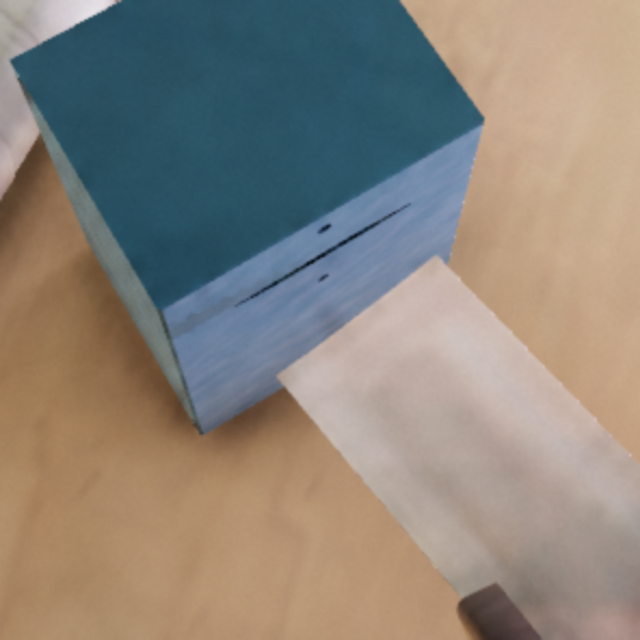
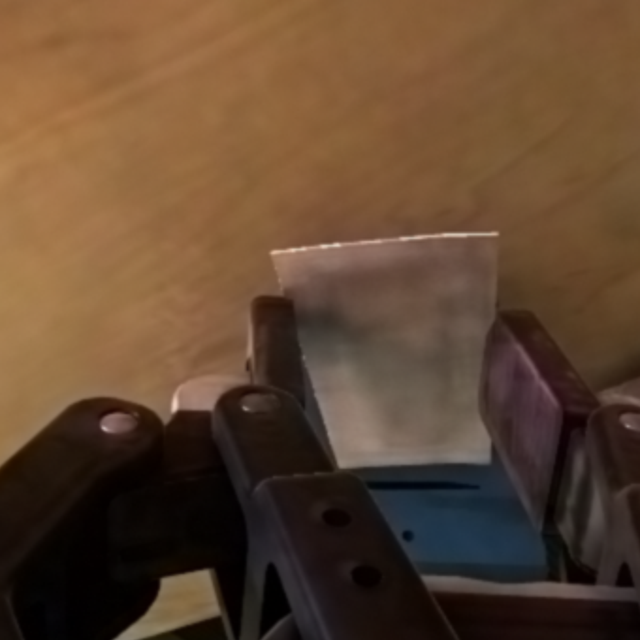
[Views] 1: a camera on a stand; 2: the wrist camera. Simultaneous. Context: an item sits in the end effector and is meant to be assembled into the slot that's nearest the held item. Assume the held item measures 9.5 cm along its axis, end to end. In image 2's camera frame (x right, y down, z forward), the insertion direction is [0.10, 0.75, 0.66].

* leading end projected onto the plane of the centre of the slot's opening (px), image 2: [410, 495]
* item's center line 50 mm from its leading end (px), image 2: [399, 370]
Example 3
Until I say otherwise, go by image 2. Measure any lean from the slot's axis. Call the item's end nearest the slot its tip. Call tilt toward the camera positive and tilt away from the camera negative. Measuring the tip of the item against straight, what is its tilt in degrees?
-14°
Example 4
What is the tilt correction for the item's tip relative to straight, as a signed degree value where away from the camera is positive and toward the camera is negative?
-14°
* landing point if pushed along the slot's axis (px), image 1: [317, 253]
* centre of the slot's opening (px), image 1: [323, 254]
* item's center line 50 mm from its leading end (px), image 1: [552, 532]
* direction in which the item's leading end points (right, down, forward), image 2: [0.23, 0.57, 0.79]
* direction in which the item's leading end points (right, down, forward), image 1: [-0.59, -0.62, 0.52]
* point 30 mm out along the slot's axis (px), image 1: [415, 396]
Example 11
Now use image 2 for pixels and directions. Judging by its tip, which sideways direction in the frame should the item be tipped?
Left
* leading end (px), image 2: [413, 464]
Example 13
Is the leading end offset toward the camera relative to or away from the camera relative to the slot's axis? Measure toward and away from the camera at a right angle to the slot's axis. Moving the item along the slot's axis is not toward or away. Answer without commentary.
toward
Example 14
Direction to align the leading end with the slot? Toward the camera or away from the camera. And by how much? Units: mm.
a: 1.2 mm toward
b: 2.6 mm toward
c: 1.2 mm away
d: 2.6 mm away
d
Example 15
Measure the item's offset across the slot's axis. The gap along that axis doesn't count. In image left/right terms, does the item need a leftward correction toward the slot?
Yes
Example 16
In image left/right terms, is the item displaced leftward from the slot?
No
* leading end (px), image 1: [357, 315]
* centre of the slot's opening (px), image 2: [404, 485]
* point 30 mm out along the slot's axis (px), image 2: [409, 412]
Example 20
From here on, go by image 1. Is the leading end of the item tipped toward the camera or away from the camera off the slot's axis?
away
